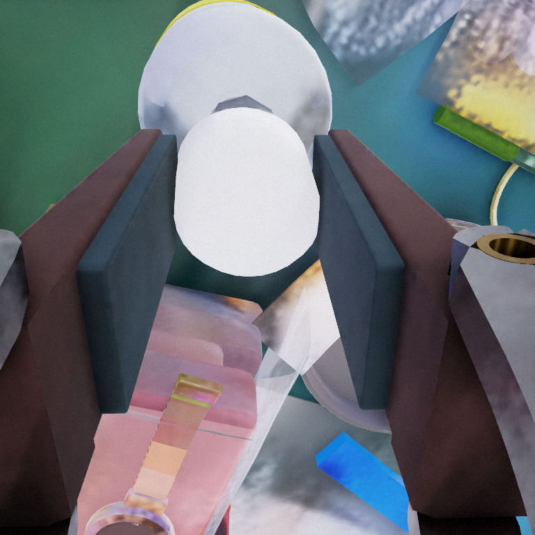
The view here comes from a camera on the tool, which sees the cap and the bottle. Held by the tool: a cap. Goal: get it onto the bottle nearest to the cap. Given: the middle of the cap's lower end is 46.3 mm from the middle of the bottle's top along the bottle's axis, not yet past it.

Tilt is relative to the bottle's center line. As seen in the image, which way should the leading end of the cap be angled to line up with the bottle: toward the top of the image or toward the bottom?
bottom

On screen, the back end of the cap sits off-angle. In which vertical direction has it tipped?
Down

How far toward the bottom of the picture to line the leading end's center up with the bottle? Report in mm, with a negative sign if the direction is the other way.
4

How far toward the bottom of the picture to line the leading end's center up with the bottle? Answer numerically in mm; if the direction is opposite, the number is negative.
4
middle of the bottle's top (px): (242, 143)
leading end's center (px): (243, 171)
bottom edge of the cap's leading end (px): (244, 226)
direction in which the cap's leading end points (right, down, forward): [-0.04, -0.62, 0.79]
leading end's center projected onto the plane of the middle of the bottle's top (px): (241, 130)
